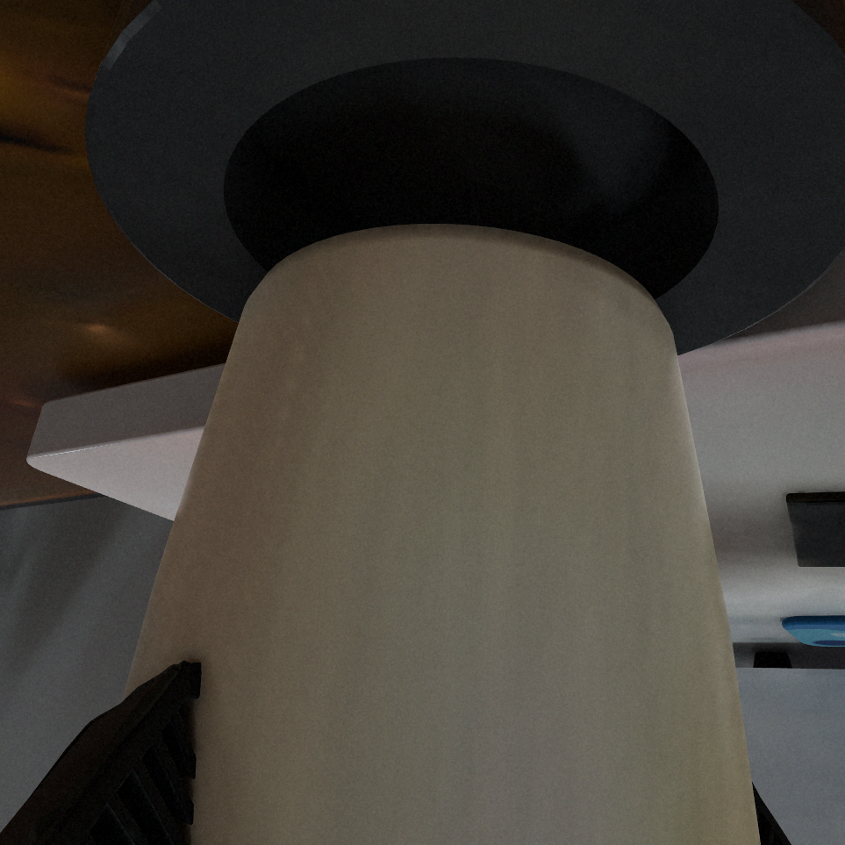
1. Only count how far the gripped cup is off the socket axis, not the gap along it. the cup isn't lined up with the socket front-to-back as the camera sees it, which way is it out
back, away from the camera
